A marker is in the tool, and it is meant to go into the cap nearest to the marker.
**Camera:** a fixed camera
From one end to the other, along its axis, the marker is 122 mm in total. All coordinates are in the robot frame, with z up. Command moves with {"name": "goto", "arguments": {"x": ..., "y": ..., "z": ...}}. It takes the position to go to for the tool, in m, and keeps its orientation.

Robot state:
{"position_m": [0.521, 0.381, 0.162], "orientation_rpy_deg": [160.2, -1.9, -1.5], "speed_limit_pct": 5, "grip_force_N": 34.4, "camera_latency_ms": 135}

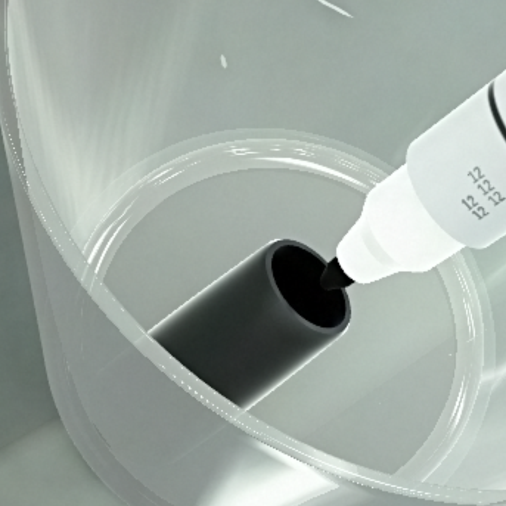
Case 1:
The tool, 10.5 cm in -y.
{"name": "goto", "arguments": {"x": 0.521, "y": 0.276, "z": 0.162}}
